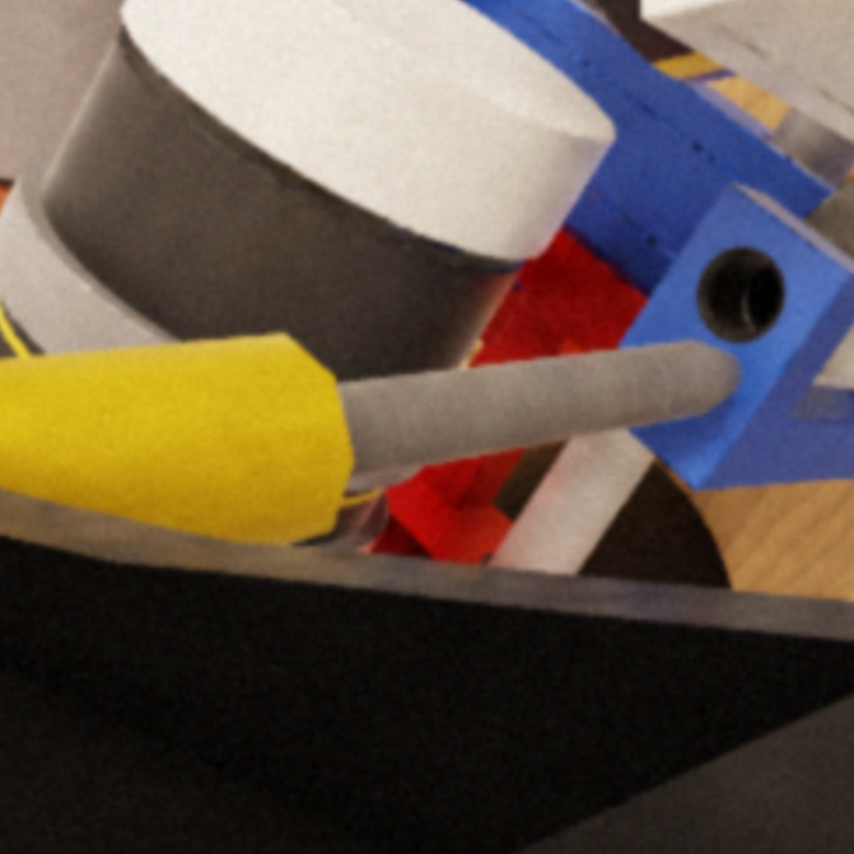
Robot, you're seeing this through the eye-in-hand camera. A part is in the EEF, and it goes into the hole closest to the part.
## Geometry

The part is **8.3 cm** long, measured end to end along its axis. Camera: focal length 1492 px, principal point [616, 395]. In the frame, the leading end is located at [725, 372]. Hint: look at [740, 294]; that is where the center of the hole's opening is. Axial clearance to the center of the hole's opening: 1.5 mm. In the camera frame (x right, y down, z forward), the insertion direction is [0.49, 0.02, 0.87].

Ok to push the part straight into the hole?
No. Tilt the part's back end 8.3 degrees up in the image and 10.6 degrees towards the camera, pivoting on its leading end. Move the part 7.6 mm up in the image. Then slide it straight in.
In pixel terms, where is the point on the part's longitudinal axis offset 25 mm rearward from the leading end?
[544, 400]
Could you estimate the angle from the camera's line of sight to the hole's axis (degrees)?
25.3
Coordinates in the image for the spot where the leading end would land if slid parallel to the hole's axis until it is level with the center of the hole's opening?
[732, 373]
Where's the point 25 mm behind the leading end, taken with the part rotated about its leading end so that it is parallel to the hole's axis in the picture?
[592, 363]
